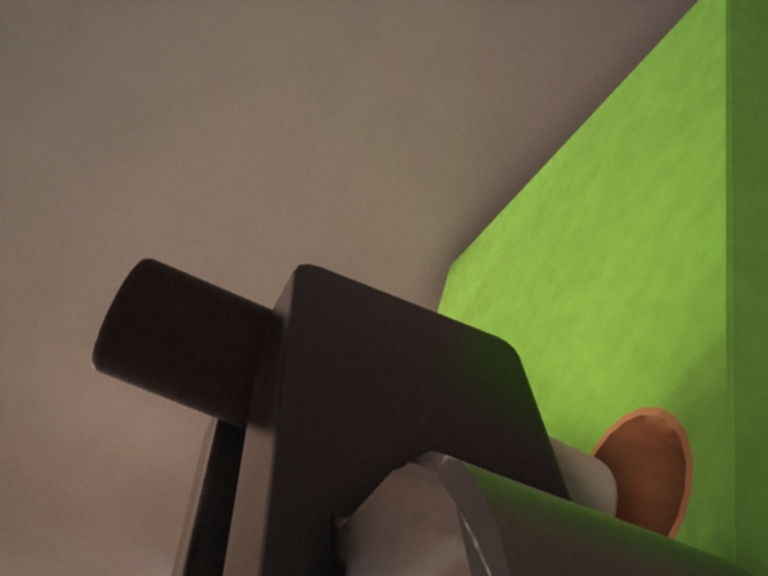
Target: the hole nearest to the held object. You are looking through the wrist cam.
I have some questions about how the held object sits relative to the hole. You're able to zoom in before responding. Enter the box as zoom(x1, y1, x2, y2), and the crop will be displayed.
zoom(490, 306, 760, 576)
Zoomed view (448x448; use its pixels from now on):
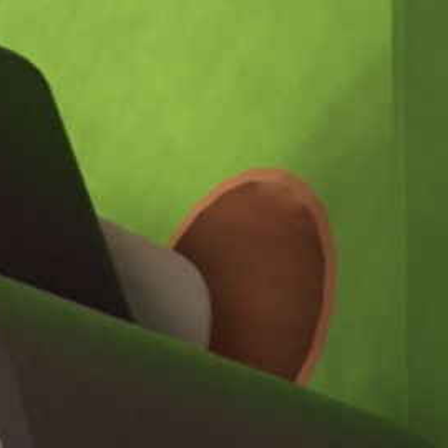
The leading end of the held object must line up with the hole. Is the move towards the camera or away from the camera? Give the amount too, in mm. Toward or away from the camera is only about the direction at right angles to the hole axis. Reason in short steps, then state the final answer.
Leading end at (156, 343), hole at (225, 309)
Gap along the axis ≈ 2.9 mm
Pushed straight in, it lands at (200, 362)
Its miss has a component of 6.6 px away from the camera
Scale that way ≈ 10.74 px/mm
Offset = 6.6 / 10.74 = 0.6 mm
So: Towards, 0.6 mm
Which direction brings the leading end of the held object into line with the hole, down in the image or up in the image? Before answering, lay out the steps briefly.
Leading end at (156, 343), hole at (225, 309)
Gap along the axis ≈ 2.9 mm
Pushed straight in, it lands at (200, 362)
Its miss has a component of 59.0 px down in the image
Scale that way ≈ 18.19 px/mm
Offset = 59.0 / 18.19 = 3.2 mm
So: Up
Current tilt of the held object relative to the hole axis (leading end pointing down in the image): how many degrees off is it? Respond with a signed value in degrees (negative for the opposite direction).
1
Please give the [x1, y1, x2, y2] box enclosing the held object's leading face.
[101, 258, 217, 435]
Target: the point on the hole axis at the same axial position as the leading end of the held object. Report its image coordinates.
(182, 290)
